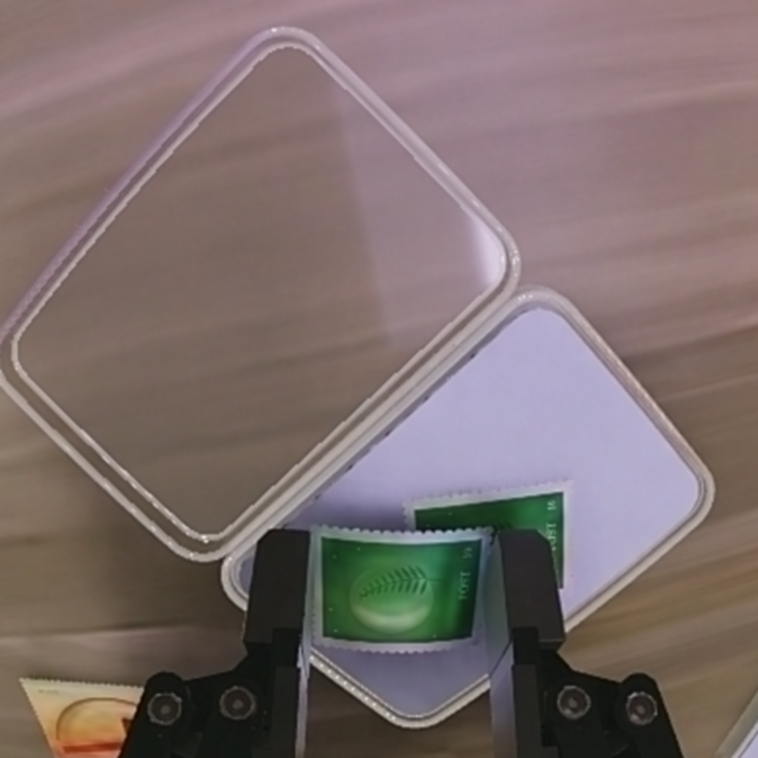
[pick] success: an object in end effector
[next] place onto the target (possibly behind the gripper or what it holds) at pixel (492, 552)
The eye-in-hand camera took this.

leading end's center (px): (399, 588)
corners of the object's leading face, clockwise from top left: (310, 523), (493, 525), (479, 644), (313, 642)
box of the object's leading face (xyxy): [310, 523, 493, 644]
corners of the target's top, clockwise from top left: (401, 500), (573, 479), (572, 597), (414, 617)
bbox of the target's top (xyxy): [401, 479, 573, 617]
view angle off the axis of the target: 32°
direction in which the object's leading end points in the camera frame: [0.02, -0.26, 0.97]
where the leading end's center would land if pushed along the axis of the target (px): (398, 567)

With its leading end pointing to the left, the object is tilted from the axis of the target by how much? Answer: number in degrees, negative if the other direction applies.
0

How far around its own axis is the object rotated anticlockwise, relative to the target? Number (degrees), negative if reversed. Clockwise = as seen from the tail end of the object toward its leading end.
-8
